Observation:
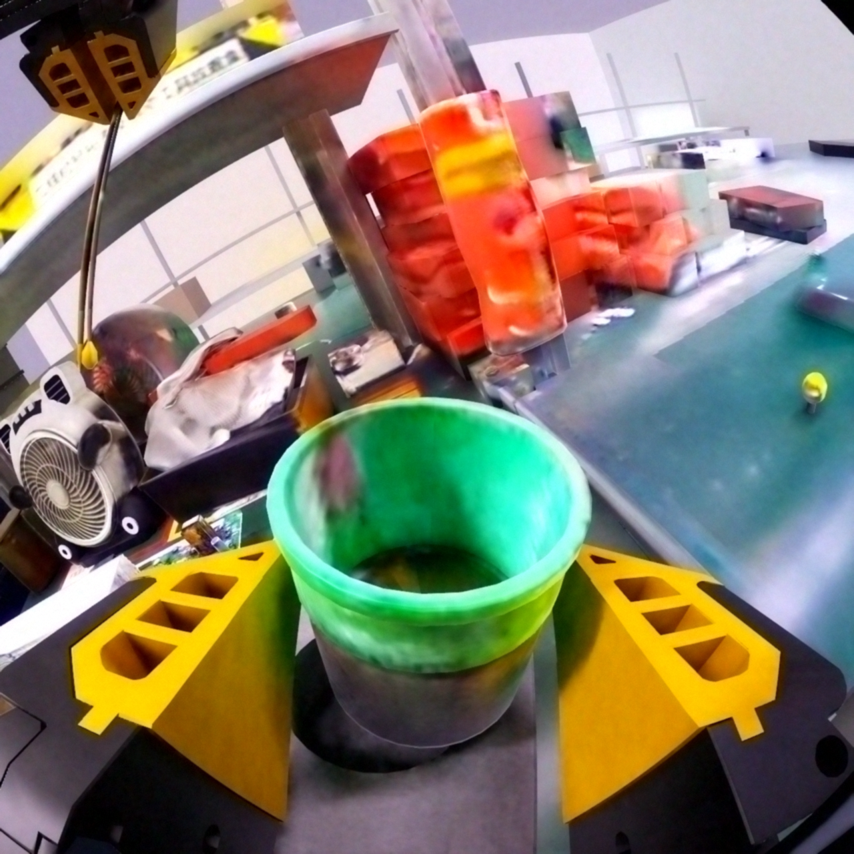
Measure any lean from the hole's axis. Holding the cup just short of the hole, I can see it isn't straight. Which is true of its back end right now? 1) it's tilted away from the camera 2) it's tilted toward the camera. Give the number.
2

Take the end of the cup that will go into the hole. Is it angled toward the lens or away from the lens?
Away from the lens

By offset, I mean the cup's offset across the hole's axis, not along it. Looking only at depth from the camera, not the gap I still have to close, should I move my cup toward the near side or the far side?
Toward the near side.

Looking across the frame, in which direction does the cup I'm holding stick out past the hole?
To the right.

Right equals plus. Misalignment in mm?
14.5 mm

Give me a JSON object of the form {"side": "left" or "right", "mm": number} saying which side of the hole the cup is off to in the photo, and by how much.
{"side": "right", "mm": 14.5}
